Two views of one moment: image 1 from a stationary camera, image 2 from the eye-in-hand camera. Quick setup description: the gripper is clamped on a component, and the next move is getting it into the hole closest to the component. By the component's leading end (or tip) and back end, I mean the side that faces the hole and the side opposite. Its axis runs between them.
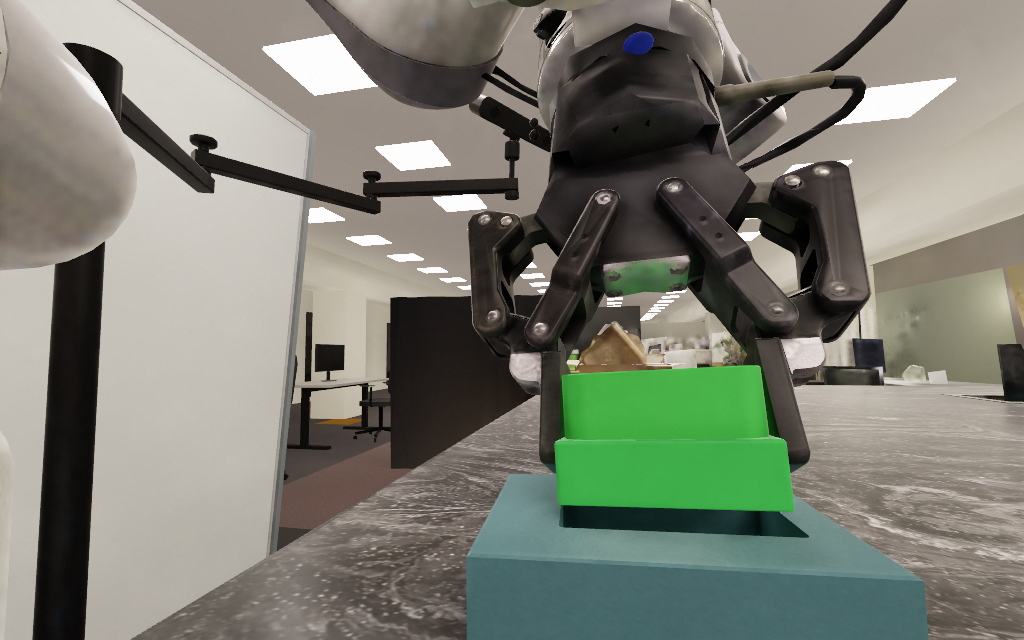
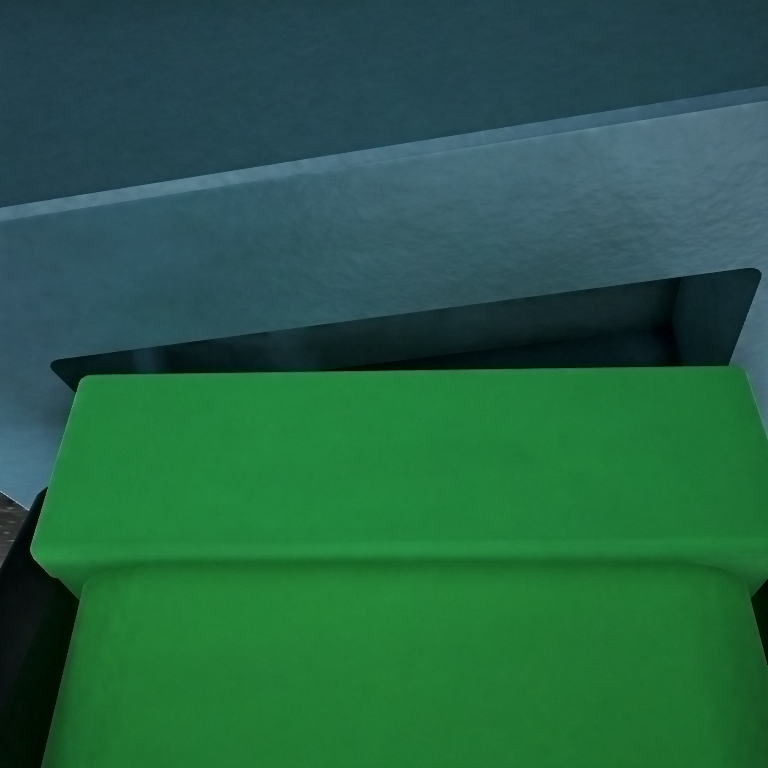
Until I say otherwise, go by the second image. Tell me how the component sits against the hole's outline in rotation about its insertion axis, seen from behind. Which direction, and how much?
Clockwise, 8 degrees
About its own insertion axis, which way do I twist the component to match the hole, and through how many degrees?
Counterclockwise, through 8 degrees.
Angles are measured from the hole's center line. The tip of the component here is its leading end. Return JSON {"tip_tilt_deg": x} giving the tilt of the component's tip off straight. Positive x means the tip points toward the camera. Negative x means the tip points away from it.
{"tip_tilt_deg": -5}
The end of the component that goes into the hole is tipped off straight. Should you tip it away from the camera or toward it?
toward
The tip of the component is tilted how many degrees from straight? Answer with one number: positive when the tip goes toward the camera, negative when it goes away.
-5°
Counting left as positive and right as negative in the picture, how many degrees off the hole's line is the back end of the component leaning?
3°
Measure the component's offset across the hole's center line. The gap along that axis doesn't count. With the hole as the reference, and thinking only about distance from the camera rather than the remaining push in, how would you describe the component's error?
Further from the camera than the target
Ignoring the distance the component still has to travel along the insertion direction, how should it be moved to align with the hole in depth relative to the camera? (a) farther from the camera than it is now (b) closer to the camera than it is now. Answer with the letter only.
b
